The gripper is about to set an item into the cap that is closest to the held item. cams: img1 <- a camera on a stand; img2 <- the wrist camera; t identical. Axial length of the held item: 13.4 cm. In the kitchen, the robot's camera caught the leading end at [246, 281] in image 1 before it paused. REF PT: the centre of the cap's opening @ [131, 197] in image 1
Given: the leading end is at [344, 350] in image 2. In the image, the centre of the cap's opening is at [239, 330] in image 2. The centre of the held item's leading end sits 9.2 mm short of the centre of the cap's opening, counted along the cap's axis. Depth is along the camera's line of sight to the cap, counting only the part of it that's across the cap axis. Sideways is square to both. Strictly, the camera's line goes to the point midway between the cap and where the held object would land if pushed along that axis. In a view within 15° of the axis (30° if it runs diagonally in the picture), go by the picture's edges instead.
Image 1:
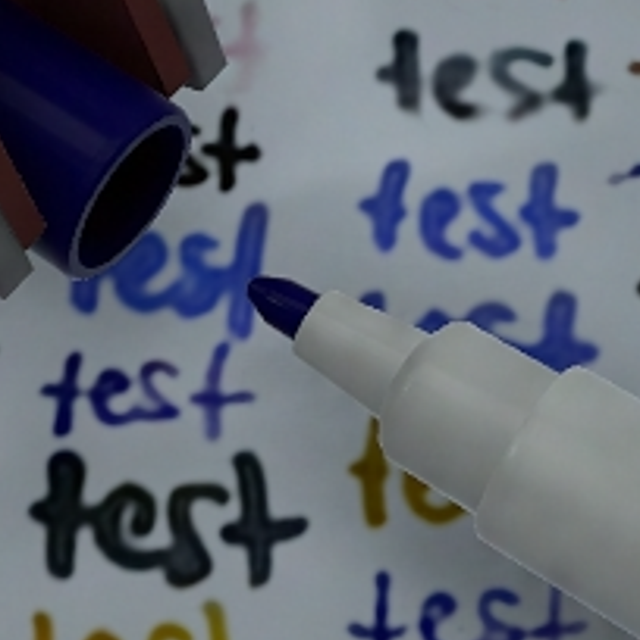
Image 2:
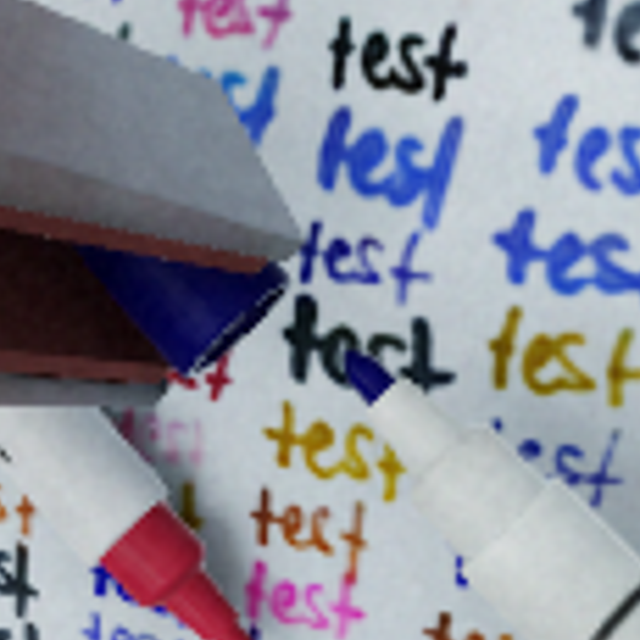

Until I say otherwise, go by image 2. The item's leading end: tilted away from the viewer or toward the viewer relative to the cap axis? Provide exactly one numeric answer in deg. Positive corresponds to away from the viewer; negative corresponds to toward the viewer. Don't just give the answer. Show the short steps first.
If it were straight, the item would be seen about 87° from end-on
It's seen about 83° from end-on
Its tail end leans 87 - 83 = 4° toward the viewer, so its leading end points away from the viewer
So: +4
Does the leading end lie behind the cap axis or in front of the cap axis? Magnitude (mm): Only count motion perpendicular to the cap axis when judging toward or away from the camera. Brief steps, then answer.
Image 2: leading end at [344, 350], cap at [239, 330]
Image 1: leading end at [246, 281], cap at [131, 197]
Let g be the gap along the axis, d the offset away from image 2's camera, and s the offset to the right in image 2
s ≈ 7.2 mm
In image 2 it looks 9.8 mm out along the axis: 0.99 g + 0.12 d = 9.8
In image 1 it looks 0.5 mm across the axis (down is positive): 0.8 d - 0.6 s = 0.5
Solving: g = 9.2 mm, d = 6.0 mm
So: Behind, 6.0 mm
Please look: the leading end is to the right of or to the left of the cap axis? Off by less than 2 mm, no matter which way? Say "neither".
Right
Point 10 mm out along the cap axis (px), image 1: [231, 264]
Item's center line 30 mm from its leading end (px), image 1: [561, 470]
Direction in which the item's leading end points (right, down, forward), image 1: [-0.80, -0.49, 0.35]
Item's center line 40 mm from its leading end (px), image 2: [588, 604]
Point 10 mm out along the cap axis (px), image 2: [301, 398]
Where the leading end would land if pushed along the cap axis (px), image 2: [290, 291]
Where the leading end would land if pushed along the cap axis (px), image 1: [159, 223]
